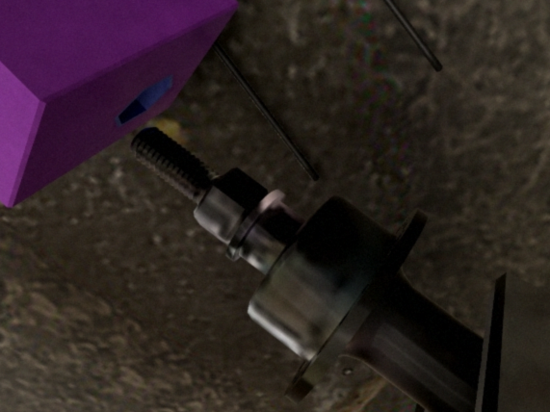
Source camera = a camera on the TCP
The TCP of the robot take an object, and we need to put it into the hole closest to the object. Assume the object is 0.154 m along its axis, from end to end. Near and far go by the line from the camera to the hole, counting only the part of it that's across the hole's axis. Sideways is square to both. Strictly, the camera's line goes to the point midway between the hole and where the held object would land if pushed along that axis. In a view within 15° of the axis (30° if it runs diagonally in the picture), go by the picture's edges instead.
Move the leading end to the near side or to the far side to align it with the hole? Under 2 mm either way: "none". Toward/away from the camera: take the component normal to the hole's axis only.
Far side
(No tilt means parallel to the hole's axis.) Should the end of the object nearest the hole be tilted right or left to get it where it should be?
right
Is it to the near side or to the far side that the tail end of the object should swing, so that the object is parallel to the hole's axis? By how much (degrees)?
17.1° to the far side
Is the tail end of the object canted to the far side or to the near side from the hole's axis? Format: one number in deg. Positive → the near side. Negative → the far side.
17.1
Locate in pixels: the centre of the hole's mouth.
(145, 101)
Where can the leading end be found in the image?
(142, 139)
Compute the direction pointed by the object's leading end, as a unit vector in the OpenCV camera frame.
[-0.81, -0.58, 0.08]
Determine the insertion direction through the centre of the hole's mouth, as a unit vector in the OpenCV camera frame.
[-0.66, -0.73, -0.17]
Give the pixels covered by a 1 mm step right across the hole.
4.8
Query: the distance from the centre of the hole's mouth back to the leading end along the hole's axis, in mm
7
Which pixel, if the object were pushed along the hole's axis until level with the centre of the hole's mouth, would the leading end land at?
(117, 115)
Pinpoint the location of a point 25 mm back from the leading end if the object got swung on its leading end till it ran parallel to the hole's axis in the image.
(228, 228)
